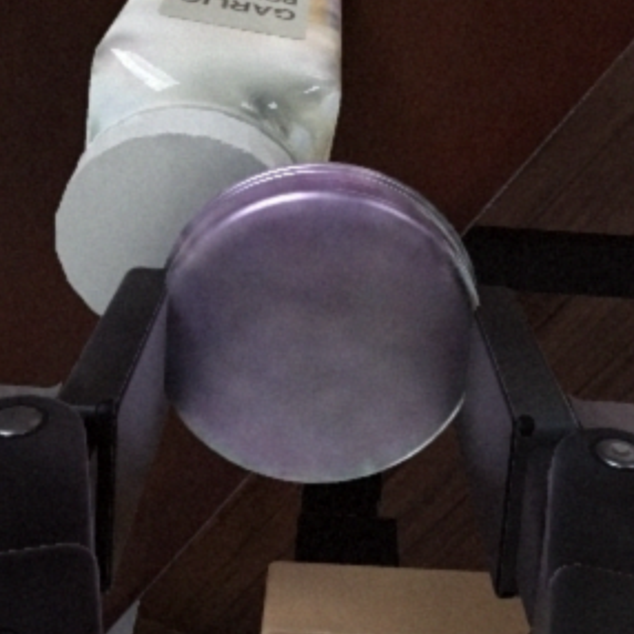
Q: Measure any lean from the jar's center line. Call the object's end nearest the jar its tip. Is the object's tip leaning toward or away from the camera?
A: It's leaning away from the camera.

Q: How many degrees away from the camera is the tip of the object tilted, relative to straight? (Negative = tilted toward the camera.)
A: 11.0°

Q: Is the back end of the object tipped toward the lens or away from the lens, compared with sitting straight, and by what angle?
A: Toward the lens, 11.0°

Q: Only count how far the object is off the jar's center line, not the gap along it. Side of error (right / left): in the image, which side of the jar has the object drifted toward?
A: Right

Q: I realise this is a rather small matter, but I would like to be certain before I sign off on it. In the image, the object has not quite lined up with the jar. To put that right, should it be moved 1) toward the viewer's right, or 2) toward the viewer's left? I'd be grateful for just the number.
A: 2
